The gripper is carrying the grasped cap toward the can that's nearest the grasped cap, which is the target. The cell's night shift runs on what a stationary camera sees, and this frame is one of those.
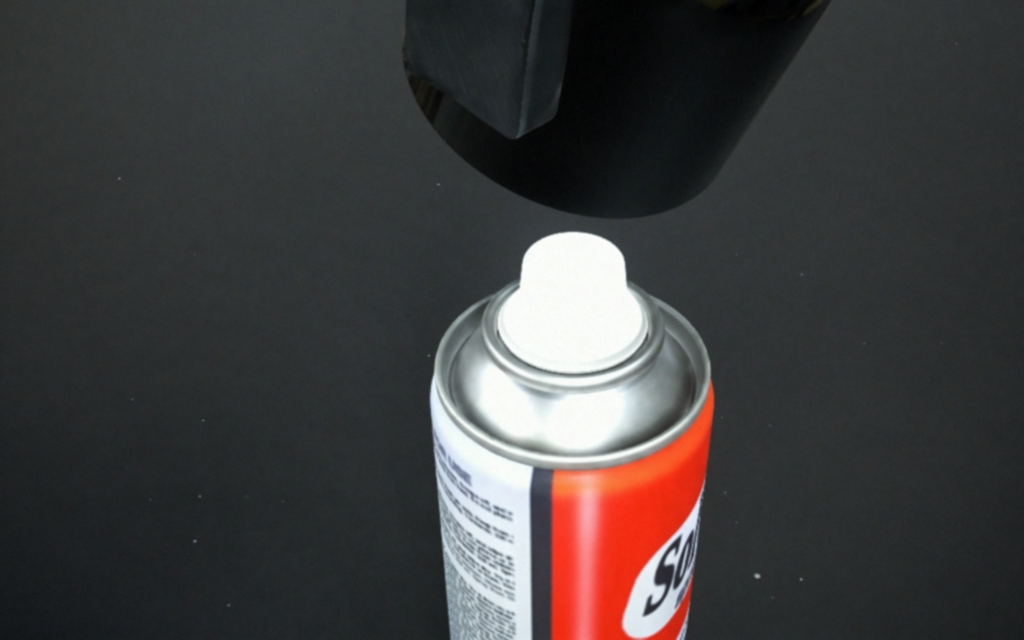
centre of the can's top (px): (573, 258)
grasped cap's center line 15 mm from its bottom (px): (607, 6)
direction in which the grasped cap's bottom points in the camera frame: [-0.30, 0.53, 0.80]
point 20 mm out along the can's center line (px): (575, 157)
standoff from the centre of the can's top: 33.7 mm
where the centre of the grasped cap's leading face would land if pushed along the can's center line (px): (568, 257)
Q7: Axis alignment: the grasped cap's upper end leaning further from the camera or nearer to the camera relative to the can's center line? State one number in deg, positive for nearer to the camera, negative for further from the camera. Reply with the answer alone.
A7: 16
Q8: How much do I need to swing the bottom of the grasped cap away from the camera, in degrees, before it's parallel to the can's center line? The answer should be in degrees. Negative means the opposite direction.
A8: -16
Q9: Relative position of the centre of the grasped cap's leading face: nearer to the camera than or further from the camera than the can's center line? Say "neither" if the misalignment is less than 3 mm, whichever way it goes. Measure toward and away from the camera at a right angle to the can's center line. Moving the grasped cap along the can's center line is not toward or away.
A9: neither
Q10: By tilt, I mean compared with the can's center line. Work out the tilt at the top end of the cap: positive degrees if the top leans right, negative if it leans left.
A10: +19°
